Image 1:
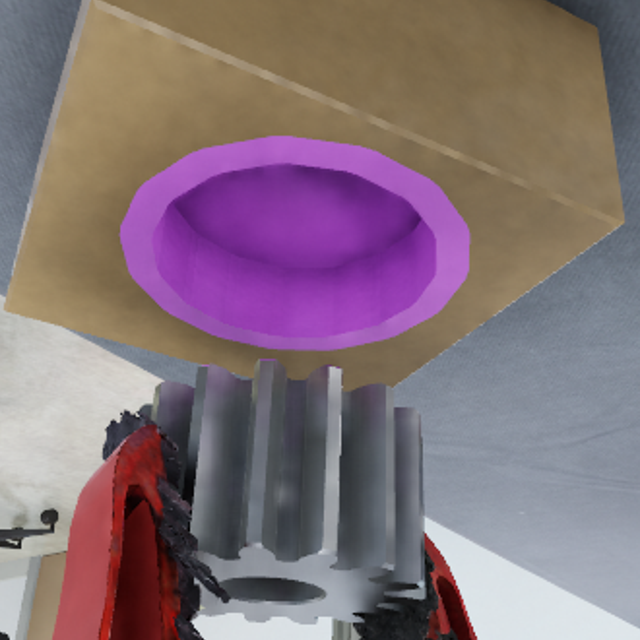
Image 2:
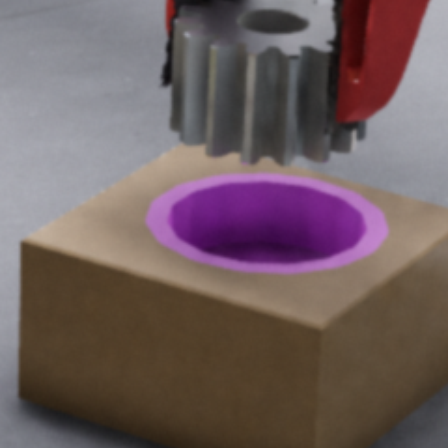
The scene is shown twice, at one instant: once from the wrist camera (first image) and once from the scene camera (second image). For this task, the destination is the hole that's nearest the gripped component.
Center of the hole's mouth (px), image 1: [293, 264]
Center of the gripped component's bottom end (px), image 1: [280, 428]
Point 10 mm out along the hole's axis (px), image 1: [290, 319]
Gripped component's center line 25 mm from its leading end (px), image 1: [270, 592]
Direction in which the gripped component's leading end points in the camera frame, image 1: [0.06, -0.90, 0.43]
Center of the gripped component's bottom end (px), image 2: [267, 130]
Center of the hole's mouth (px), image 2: [267, 221]
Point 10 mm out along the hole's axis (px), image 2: [269, 180]
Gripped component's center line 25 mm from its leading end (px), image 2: [273, 21]
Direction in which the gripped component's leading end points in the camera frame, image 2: [-0.04, 0.91, 0.41]
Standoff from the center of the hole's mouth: 25 mm
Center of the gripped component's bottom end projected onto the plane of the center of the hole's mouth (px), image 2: [262, 234]
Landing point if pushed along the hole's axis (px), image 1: [290, 290]
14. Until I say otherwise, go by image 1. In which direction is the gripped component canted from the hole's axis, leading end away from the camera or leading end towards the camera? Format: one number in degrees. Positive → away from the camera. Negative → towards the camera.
+1
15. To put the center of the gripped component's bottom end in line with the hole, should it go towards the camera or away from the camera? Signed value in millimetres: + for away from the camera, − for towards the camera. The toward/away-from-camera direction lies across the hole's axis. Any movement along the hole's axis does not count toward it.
-7
